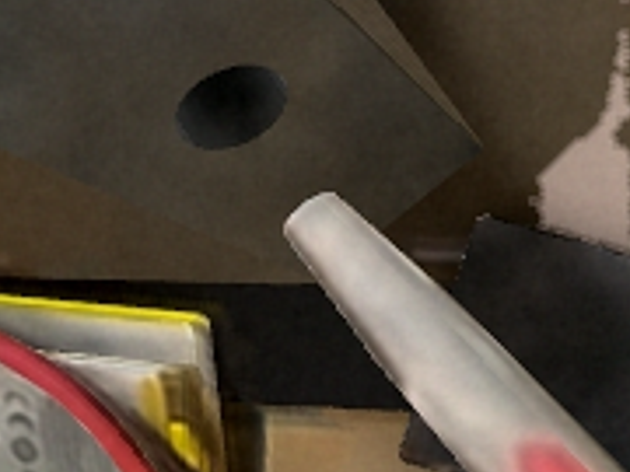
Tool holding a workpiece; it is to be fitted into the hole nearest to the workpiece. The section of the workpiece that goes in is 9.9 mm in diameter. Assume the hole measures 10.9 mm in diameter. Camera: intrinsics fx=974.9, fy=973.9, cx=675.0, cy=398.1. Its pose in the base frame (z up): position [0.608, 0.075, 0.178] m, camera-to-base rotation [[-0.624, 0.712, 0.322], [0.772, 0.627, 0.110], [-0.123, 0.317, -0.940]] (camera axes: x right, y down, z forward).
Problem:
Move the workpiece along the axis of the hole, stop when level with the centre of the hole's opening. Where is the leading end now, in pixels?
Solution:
(236, 106)
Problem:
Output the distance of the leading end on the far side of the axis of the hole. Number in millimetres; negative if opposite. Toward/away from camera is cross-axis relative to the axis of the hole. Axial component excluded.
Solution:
0
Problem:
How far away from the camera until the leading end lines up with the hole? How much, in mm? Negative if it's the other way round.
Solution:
0
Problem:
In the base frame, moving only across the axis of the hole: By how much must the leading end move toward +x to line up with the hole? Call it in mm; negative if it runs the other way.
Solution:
0
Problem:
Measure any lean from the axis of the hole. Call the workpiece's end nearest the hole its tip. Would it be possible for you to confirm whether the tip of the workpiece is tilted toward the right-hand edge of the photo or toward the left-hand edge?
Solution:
It is tilted toward the left-hand edge.
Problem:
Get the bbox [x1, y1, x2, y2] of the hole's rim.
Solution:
[175, 64, 287, 149]
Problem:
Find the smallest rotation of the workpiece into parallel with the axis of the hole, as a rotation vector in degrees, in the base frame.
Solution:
[12, -1, -2]
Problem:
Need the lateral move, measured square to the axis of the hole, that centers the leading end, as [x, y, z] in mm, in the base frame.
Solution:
[0.4, -0.1, 0.1]
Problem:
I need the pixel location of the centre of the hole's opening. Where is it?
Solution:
(233, 108)
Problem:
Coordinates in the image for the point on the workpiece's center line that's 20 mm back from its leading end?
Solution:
(454, 373)
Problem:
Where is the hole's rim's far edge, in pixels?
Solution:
(254, 139)
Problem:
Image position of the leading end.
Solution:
(310, 214)
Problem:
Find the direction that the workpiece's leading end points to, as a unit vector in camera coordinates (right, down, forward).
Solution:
[-0.67, -0.74, 0.00]
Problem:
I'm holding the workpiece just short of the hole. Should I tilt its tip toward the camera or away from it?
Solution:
Away from the camera.
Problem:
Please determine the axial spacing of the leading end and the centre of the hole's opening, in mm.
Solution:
14
